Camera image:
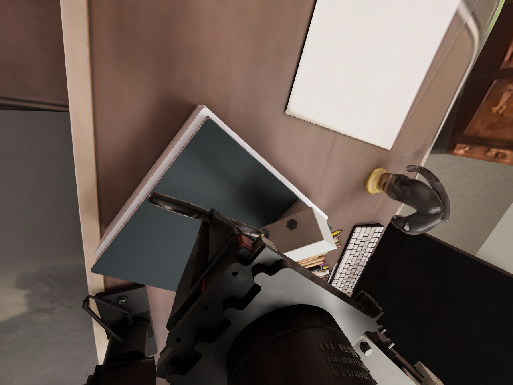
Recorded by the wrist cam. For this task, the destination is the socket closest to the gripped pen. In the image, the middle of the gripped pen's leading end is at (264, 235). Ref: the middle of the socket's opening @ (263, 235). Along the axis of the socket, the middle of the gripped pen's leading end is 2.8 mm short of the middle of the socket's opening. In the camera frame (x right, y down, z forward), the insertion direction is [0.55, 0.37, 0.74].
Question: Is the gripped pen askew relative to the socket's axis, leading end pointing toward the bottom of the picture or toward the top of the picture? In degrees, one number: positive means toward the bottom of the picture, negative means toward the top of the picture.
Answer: -1
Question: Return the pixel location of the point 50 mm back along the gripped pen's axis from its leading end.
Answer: (239, 226)
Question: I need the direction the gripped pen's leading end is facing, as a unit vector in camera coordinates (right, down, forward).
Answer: [0.55, 0.35, 0.76]
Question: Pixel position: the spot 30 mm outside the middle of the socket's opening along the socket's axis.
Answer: (250, 230)
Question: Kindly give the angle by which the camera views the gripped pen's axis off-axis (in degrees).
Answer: 33 deg
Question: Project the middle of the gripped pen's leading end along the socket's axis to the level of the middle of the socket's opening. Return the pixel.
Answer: (265, 235)
